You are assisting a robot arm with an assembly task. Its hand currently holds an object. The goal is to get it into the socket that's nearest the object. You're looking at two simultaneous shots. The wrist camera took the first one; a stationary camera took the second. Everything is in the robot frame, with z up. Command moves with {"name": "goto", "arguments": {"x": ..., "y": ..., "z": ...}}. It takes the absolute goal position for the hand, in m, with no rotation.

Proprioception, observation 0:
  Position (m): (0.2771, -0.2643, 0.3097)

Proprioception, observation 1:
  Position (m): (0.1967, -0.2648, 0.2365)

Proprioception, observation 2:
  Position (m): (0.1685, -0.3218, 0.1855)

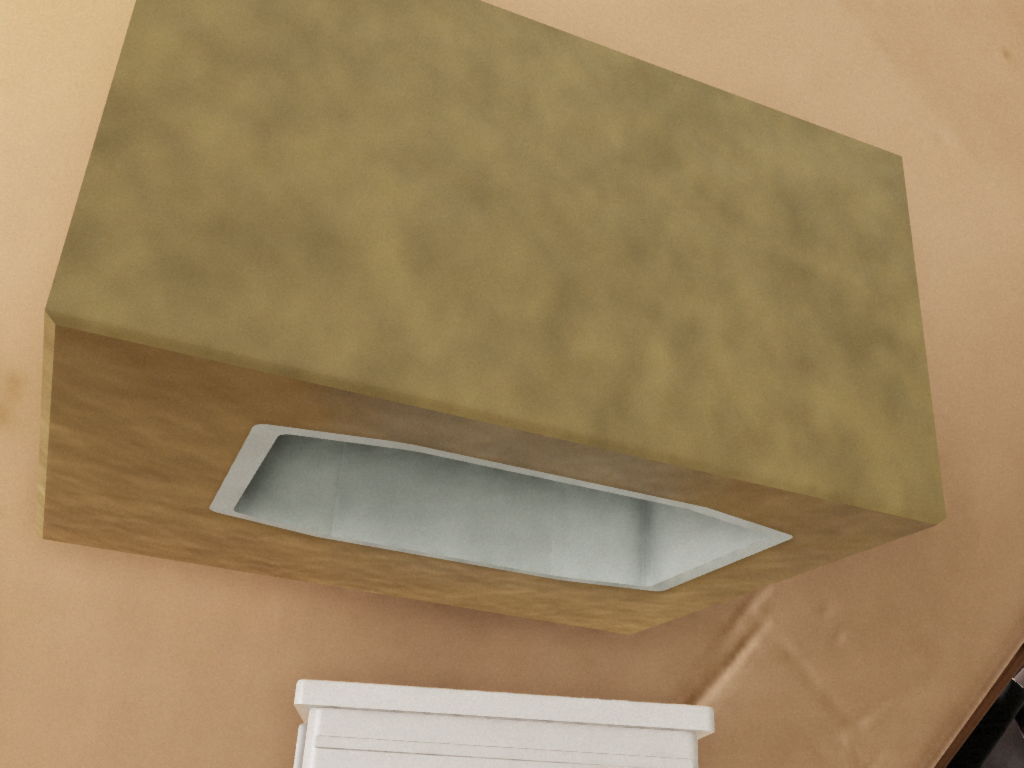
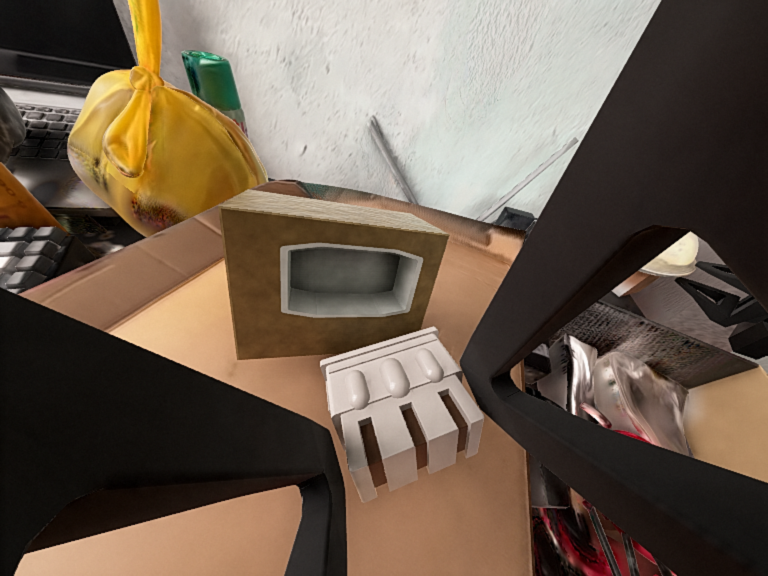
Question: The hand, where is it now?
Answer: (0.1685, -0.3218, 0.1855)
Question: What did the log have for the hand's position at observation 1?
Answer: (0.1967, -0.2648, 0.2365)
